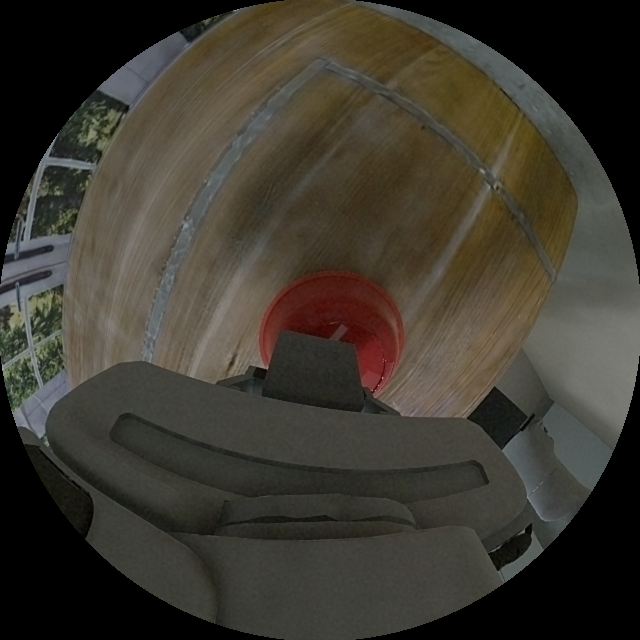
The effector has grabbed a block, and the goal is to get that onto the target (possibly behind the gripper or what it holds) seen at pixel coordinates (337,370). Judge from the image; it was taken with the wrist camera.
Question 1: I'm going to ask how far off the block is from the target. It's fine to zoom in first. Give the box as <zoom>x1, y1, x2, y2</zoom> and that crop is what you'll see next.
<zoom>210, 240, 410, 440</zoom>
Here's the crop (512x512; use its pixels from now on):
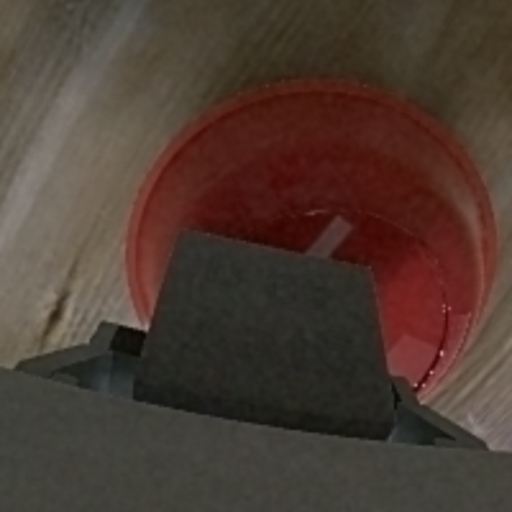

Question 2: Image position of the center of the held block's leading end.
(256,318)

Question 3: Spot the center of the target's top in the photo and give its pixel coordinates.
(325,333)

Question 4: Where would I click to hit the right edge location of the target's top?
(423,324)

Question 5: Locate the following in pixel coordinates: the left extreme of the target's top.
(224,339)

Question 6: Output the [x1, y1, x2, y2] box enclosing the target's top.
[224, 239, 422, 412]

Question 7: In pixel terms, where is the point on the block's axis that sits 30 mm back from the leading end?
(250,397)

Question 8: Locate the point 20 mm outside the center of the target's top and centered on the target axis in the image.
(330,364)

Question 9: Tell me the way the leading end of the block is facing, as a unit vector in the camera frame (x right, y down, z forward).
[0.02, -0.52, 0.85]

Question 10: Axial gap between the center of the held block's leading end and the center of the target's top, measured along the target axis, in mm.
23.0 mm

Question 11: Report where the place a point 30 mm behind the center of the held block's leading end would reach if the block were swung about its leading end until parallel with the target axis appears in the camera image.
(253,375)

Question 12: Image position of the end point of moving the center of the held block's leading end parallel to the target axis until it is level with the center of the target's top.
(258,285)

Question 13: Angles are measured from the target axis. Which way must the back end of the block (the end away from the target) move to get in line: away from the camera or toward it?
Toward it

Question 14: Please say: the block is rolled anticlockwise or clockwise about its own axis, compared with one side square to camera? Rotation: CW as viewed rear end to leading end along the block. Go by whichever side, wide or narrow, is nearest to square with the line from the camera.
Clockwise

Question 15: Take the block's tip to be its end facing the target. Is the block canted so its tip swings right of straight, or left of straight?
Right

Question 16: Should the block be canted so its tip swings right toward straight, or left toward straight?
Left

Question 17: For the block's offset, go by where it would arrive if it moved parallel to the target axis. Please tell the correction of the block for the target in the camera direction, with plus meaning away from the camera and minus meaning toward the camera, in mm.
+19.9 mm

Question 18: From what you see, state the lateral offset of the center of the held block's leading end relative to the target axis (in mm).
29.2 mm
